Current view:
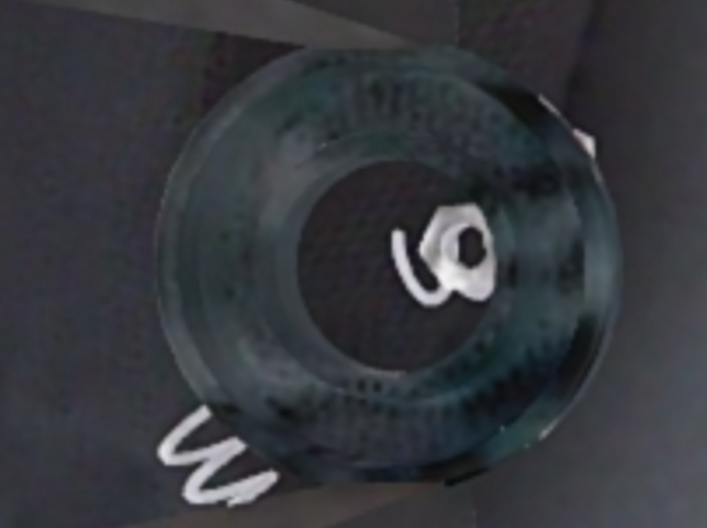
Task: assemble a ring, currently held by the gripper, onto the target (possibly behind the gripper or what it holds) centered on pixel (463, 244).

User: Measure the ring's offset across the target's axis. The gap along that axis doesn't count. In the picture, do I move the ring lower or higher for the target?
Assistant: Move it higher in the picture.
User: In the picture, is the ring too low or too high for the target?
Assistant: It's too low in the picture.
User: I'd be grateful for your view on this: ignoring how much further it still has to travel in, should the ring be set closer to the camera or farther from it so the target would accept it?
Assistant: closer
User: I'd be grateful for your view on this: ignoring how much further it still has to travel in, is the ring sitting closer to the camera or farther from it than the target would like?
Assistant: farther
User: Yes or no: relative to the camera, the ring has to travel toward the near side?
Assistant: Yes
